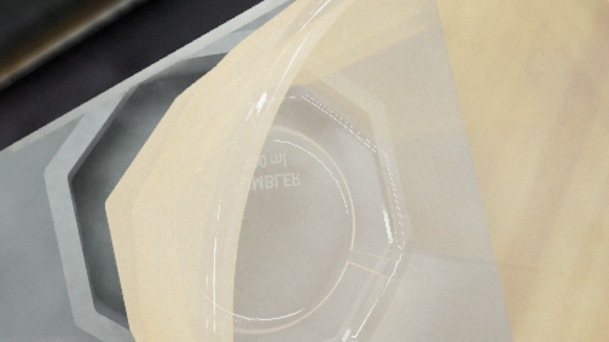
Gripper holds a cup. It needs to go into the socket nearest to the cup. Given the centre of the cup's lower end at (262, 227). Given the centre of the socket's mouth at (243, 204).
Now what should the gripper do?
Swing the cup's tail end 10 degrees left and 2 degrees toward the top of the picture, pivoting on its leading end. Shift the cup 3.0 mm left and 5.0 mm toward the top of the picture. Then push it straight in.
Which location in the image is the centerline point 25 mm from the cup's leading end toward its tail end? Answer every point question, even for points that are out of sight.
(313, 236)
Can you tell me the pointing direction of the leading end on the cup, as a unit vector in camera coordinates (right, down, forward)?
[-0.50, 0.06, 0.86]
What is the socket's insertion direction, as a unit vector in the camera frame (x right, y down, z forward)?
[-0.35, 0.11, 0.93]
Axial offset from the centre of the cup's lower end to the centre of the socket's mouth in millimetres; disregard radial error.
Hard to tell when looking along the axis: probably 5 to 23 mm. A side view would settle it.
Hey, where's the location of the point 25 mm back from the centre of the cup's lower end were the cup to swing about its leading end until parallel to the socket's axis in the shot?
(291, 231)
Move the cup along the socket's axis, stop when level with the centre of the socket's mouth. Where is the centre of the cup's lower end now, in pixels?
(255, 226)
